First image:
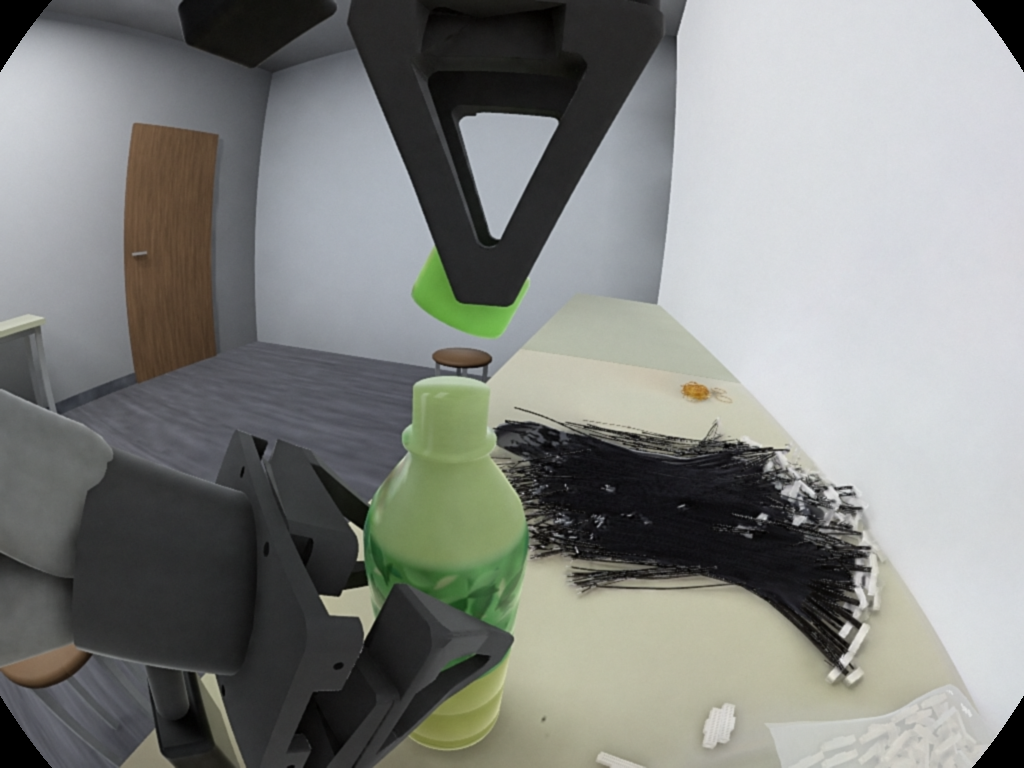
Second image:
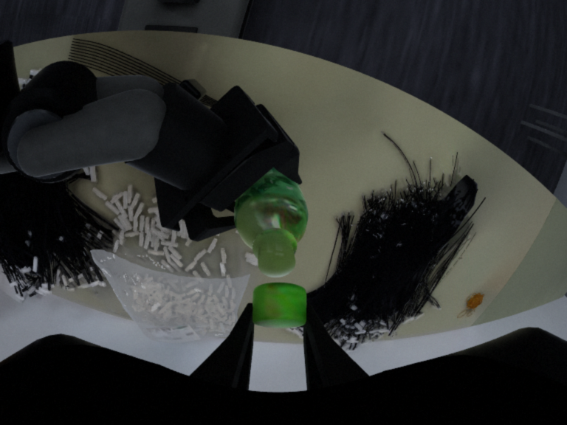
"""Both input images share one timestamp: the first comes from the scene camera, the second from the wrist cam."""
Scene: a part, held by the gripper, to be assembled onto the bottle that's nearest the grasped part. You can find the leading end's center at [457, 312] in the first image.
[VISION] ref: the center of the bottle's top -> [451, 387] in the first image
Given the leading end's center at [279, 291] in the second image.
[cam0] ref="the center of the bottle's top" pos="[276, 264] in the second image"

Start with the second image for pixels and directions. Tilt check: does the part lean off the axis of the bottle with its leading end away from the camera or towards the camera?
towards
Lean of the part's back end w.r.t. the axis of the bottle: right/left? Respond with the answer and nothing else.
left
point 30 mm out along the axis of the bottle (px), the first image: [456, 291]
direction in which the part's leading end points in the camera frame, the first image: [-0.47, 0.81, 0.36]
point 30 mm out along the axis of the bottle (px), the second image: [280, 299]
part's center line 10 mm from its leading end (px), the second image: [279, 308]
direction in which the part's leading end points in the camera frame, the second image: [0.01, -0.79, 0.61]
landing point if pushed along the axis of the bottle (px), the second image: [276, 264]
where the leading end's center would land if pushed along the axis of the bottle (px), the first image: [453, 387]
